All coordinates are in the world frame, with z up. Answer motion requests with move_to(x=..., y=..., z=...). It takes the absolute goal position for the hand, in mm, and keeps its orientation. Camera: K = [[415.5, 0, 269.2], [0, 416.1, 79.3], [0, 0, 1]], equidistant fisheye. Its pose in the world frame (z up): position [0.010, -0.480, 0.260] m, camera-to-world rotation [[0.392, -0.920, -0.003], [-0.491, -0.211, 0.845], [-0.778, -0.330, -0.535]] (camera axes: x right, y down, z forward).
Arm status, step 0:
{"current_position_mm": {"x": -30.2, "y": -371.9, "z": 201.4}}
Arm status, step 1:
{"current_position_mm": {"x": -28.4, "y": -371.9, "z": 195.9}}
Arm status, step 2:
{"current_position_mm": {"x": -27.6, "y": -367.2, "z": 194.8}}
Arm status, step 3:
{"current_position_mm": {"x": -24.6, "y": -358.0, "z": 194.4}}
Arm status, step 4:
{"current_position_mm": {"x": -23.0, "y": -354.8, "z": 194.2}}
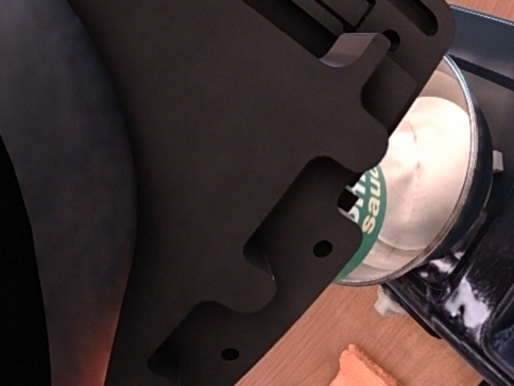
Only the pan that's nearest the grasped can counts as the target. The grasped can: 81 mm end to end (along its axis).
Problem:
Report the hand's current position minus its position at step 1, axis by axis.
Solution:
{"x": 5.4, "y": 17.1, "z": -1.7}

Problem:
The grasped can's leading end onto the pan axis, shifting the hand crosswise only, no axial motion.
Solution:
move_to(x=5.0, y=-345.6, z=194.2)
